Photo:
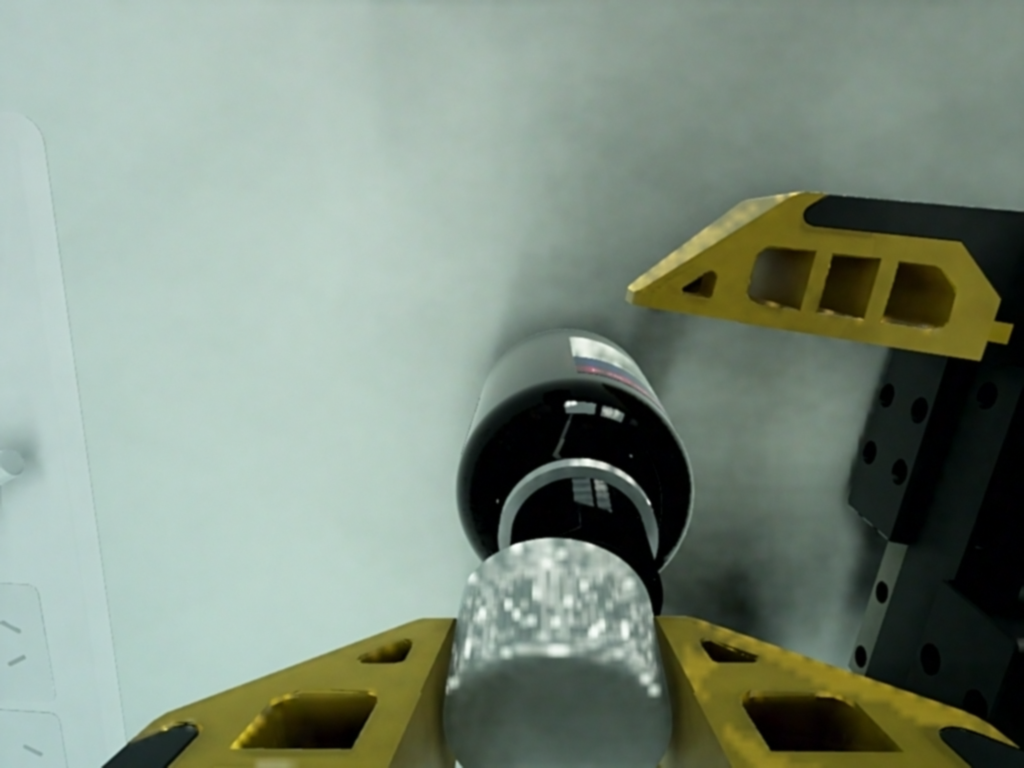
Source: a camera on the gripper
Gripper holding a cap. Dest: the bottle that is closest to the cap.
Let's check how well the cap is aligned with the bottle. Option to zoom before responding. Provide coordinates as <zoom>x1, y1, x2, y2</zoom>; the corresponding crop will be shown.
<zoom>340, 388, 720, 768</zoom>
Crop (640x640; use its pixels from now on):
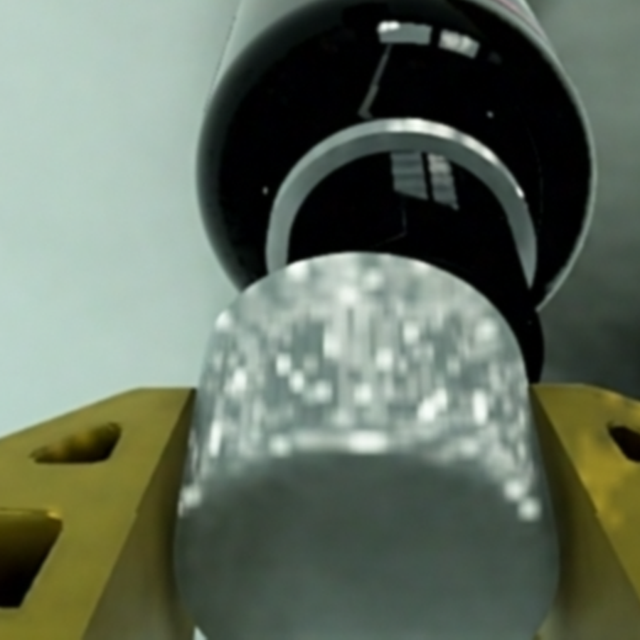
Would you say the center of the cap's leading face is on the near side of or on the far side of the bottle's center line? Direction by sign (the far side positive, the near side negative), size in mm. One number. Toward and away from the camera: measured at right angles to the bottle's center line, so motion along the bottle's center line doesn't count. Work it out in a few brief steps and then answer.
Leading end at [360, 383], bottle at [410, 353]
Gap along the axis ≈ 3.7 mm
Pushed straight on, it lands at [360, 359]
Its miss has a component of 3.4 px to the far side
Scale that way ≈ 10.11 px/mm
Offset = 3.4 / 10.11 = 0.3 mm
Answer: +0.3
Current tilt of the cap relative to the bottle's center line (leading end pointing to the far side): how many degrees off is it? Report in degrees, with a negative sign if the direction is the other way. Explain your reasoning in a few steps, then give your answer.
If it were straight, the cap would be seen about 34° from end-on
It's seen about 43° from end-on
Its back end leans 43 - 34 = 9° to the far side, so its leading end points to the near side
Answer: -9
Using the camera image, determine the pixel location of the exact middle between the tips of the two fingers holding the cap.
[361, 438]
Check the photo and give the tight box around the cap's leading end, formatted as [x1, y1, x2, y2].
[200, 251, 523, 501]
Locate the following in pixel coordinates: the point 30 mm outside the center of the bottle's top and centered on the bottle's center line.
[437, 625]
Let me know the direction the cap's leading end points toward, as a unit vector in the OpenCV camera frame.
[0.04, -0.41, 0.91]
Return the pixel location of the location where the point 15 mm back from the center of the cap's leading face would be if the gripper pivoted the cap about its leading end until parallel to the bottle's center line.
[363, 505]
